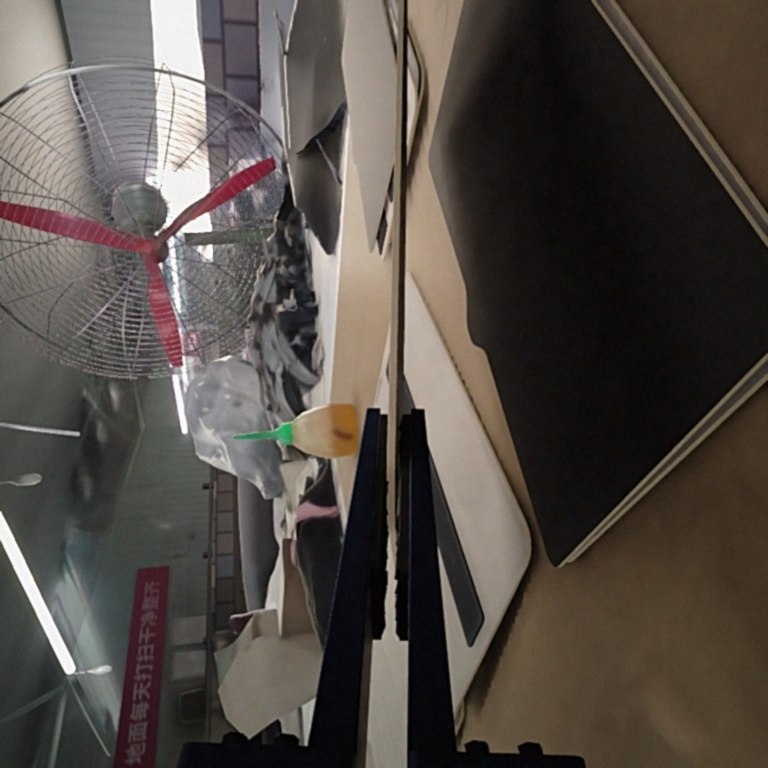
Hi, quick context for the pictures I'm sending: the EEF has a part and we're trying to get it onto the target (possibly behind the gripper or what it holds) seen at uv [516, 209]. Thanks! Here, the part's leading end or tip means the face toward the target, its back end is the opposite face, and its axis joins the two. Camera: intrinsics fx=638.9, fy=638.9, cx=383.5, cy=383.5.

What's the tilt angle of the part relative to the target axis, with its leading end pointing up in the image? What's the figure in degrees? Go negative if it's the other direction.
+1
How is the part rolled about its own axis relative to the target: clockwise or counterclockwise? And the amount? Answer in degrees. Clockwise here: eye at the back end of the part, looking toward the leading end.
clockwise, 13°
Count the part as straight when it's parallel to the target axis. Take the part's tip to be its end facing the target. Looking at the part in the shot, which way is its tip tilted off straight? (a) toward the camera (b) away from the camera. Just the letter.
a
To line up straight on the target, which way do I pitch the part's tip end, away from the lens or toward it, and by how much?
Away from the lens, 14°
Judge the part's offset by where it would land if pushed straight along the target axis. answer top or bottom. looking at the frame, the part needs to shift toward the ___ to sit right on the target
top
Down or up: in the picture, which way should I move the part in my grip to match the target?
up
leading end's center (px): (404, 232)
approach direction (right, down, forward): [0.98, -0.03, 0.21]
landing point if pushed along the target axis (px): (516, 234)
